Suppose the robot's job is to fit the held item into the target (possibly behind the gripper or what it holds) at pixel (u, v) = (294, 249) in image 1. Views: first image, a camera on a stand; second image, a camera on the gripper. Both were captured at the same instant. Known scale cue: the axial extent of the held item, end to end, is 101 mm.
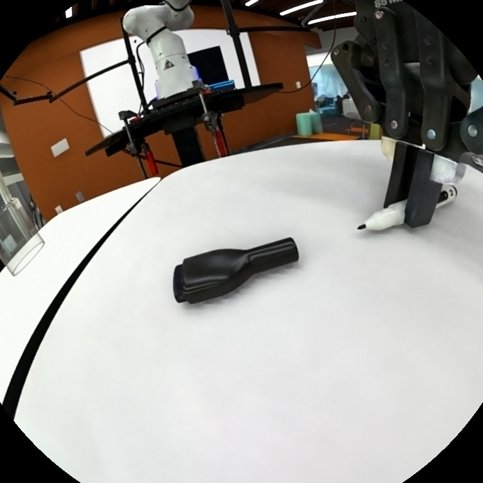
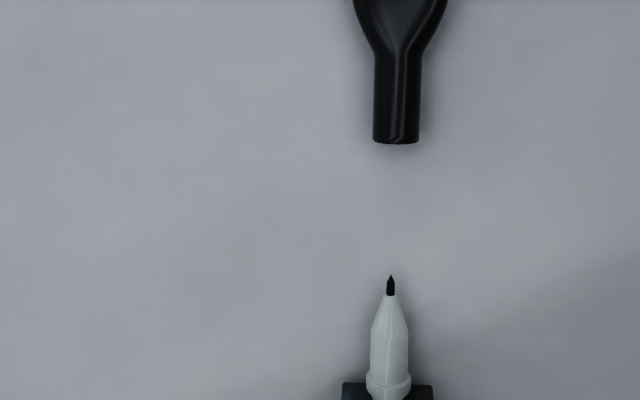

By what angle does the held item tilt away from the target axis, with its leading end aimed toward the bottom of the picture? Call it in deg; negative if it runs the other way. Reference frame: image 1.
0.5
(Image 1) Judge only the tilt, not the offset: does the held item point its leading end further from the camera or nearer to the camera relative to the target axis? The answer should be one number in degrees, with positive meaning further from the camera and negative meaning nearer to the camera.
0.0
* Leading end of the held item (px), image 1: (356, 229)
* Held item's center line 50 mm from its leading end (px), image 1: (419, 205)
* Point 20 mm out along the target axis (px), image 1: (337, 235)
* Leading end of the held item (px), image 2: (390, 273)
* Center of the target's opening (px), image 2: (395, 140)
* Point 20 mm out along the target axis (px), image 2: (392, 230)
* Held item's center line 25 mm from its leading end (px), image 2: (388, 373)
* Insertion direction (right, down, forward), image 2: [0.00, -0.97, -0.25]
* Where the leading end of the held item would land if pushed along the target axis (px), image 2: (394, 140)
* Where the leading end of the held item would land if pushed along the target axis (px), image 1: (294, 249)
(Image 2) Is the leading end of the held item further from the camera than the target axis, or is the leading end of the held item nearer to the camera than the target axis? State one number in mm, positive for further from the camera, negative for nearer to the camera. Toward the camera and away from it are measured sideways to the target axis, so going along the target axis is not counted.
0.1
